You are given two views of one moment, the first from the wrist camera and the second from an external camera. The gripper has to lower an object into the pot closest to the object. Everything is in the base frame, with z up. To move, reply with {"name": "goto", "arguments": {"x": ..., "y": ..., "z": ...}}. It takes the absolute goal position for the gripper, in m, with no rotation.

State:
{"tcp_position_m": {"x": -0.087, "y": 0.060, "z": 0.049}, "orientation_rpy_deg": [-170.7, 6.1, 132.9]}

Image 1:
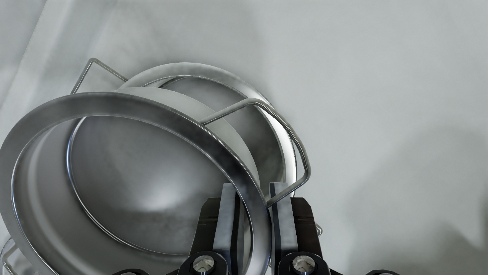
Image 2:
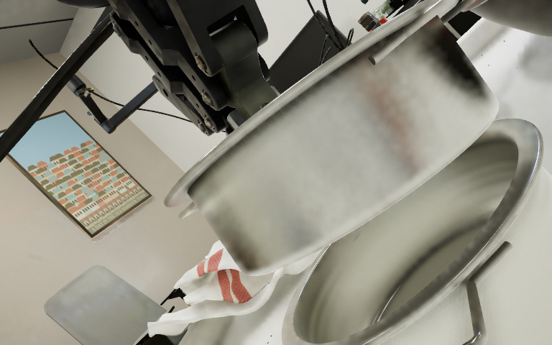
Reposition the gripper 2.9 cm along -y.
{"name": "goto", "arguments": {"x": -0.087, "y": 0.031, "z": 0.049}}
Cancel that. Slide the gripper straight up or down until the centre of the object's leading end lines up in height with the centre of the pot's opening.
{"name": "goto", "arguments": {"x": -0.087, "y": 0.060, "z": 0.033}}
